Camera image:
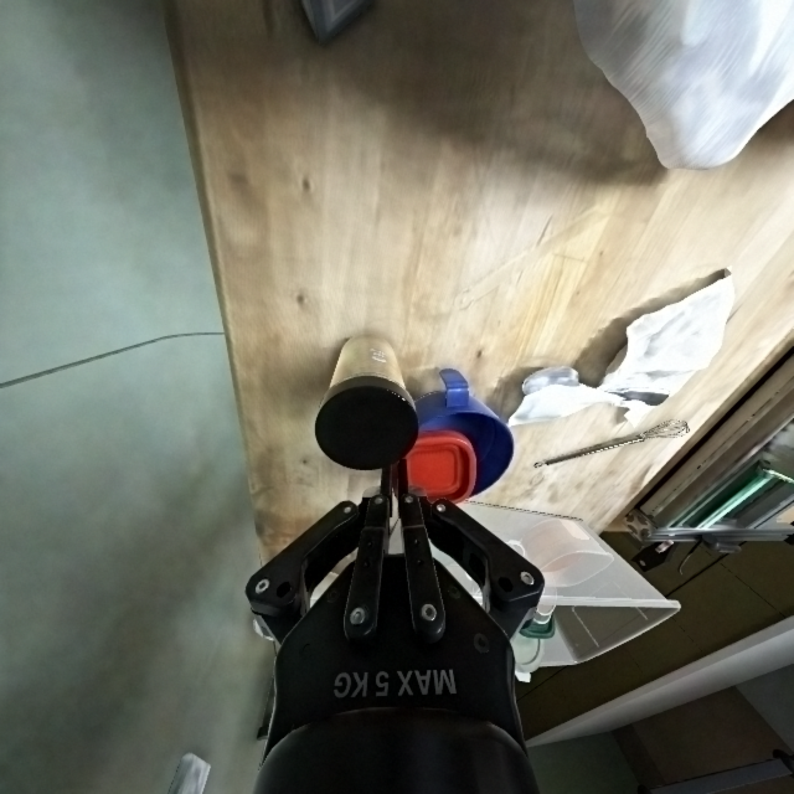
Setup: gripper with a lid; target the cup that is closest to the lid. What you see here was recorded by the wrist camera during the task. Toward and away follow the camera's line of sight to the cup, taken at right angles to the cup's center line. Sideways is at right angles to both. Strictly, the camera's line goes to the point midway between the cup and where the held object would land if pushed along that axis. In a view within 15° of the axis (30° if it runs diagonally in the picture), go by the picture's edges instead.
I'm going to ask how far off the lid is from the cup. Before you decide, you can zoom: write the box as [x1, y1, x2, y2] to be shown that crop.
[270, 310, 570, 610]
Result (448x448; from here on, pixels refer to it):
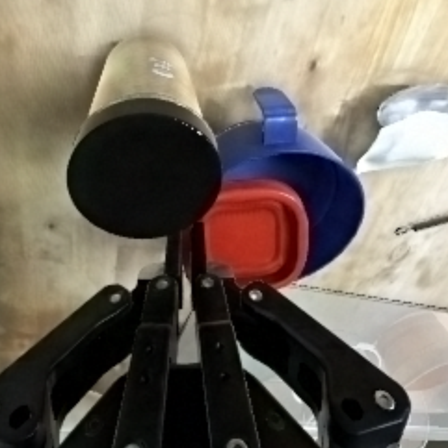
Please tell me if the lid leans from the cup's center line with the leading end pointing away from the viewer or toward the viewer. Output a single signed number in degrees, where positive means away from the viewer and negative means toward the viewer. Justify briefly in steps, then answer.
If it were straight, the lid would be seen about 48° from end-on
It's seen about 38° from end-on
Its back end leans 48 - 38 = 10° toward the viewer, so its leading end points away from the viewer
Answer: 10
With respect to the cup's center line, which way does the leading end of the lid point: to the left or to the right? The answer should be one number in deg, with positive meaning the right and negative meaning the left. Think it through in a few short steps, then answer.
Leading end at (238, 236)
10 mm back along its center line: (241, 249)
If it were straight, that would be at (243, 251)
The difference has a component of 0.6 px to the left
At about 1.92 px/mm, that's 0.6 / 1.92 = 0.3 mm
Its back end leans asin(0.3 / 10) = 2° that way, so its leading end points to the right
Answer: 2
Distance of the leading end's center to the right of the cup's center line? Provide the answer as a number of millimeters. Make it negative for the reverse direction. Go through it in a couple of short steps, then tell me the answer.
Leading end at (238, 236), cup at (275, 228)
Gap along the axis ≈ 8.3 mm
Pushed straight in, it lands at (235, 226)
Its miss has a component of 36.9 px to the left
Scale that way ≈ 1.75 px/mm
Offset = 36.9 / 1.75 = 21.1 mm
Answer: -21.1
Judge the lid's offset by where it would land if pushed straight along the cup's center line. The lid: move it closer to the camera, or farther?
Farther
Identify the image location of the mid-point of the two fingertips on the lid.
(186, 237)
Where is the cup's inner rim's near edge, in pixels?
(252, 160)
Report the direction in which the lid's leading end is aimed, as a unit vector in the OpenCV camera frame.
[-0.02, -0.34, 0.94]
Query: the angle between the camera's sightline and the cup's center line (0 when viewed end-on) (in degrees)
49 deg
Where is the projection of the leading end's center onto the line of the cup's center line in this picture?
(280, 238)
